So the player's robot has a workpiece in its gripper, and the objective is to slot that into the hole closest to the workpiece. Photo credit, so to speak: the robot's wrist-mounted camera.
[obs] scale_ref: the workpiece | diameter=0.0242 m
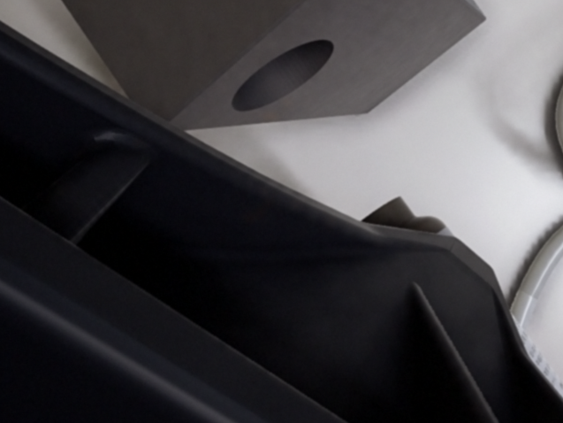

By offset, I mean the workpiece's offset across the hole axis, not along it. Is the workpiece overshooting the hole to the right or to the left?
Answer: left
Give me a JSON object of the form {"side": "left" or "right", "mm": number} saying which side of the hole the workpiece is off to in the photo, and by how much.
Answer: {"side": "left", "mm": 2.5}
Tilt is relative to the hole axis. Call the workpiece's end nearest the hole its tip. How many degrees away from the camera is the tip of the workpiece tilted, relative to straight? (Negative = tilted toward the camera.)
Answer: 4°
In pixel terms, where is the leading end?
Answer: (370, 219)
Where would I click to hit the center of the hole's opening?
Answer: (284, 76)
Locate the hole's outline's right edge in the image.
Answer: (333, 45)
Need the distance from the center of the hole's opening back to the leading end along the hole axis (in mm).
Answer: 35.6 mm
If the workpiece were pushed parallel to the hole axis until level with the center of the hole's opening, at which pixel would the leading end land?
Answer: (273, 81)
